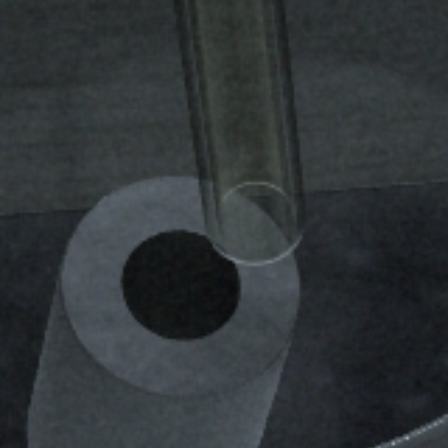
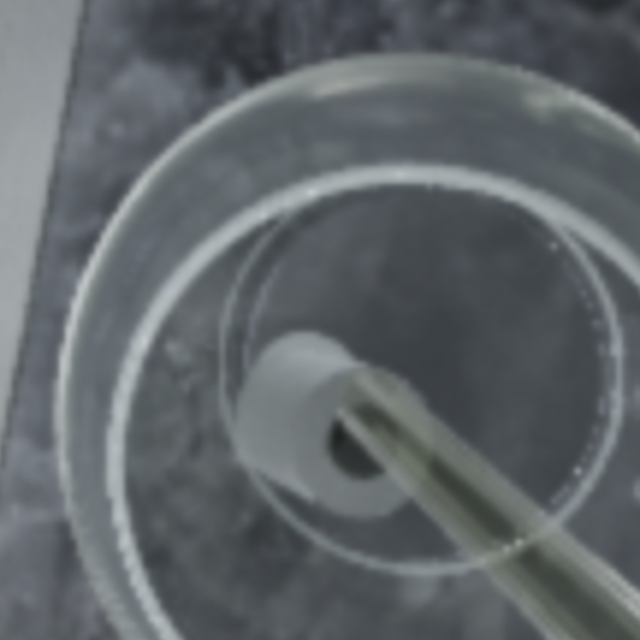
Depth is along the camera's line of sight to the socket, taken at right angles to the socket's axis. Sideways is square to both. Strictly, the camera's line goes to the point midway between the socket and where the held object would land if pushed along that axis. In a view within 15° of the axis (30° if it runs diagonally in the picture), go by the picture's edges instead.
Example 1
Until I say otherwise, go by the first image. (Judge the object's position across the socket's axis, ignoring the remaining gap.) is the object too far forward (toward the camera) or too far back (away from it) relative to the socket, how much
too far back, 5.1 mm
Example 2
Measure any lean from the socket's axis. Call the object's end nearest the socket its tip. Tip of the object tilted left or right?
Right
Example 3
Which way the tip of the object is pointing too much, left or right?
It points too much to the right.
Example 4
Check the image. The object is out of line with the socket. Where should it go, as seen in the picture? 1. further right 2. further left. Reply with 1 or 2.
2
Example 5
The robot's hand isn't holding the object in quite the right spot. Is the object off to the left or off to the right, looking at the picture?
It's off to the right.
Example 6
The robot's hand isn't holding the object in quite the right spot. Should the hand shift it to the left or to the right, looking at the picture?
It should shift it to the left.
